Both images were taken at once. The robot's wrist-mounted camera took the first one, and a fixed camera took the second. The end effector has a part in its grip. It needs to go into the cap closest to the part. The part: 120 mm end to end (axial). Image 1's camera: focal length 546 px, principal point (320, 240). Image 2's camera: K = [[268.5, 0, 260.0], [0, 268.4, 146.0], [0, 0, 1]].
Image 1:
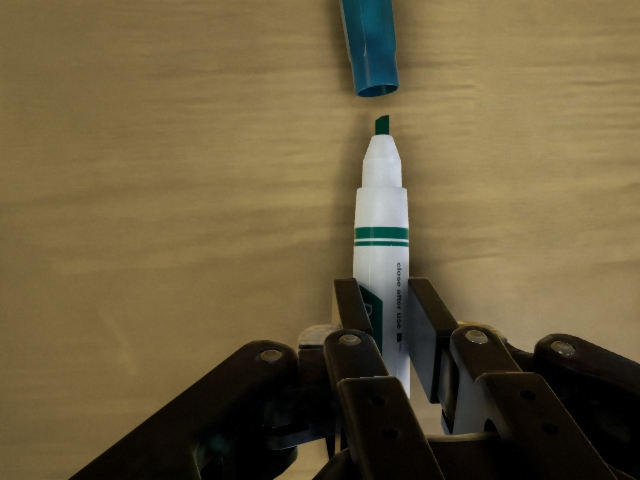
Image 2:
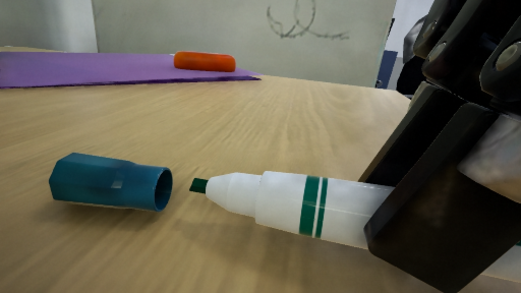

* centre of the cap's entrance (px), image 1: (377, 90)
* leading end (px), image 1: (383, 114)
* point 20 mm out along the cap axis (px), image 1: (385, 151)
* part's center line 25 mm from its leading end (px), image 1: (382, 191)
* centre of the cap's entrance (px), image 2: (163, 189)
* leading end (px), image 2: (189, 185)
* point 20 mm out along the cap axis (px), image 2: (223, 196)
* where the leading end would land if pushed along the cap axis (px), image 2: (163, 181)
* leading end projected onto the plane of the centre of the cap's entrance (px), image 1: (380, 88)

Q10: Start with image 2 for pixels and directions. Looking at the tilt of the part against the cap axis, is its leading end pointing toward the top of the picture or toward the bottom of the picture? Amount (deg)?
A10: 3° up

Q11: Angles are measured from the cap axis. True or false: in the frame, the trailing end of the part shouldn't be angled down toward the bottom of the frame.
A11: True

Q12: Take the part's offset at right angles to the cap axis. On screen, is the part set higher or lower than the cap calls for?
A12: higher

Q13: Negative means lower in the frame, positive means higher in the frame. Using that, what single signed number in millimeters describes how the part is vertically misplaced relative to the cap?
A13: +2 mm

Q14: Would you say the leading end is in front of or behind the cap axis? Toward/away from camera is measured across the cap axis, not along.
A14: in front

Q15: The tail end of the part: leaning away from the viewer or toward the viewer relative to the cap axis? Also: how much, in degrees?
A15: 9° toward

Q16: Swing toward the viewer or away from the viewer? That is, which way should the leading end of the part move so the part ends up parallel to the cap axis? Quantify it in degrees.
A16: 9° toward

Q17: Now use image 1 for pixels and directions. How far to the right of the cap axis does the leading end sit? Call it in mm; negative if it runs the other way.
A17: 1

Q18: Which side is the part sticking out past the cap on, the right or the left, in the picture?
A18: right
